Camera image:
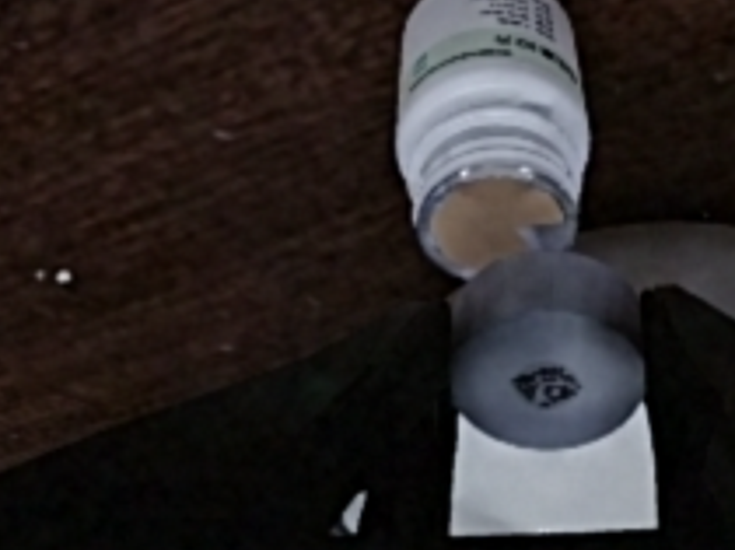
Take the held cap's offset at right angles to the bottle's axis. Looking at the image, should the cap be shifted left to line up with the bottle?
Yes

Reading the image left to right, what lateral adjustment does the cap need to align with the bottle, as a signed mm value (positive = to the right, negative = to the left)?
-6 mm

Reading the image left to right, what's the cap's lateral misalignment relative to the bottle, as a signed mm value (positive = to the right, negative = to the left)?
+6 mm

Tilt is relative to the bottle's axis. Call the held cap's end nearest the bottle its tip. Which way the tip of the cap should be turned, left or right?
It should be turned to the left.

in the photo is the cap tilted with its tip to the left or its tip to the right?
right

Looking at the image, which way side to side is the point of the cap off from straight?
Right

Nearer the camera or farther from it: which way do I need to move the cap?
Nearer the camera.

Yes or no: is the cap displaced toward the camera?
No

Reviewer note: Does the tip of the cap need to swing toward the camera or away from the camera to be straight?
The tip needs to swing 7° toward the camera.

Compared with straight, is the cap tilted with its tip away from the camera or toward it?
It's tilted with its tip away from the camera.

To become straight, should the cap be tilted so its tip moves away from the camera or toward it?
It should be tilted so its tip moves toward the camera.
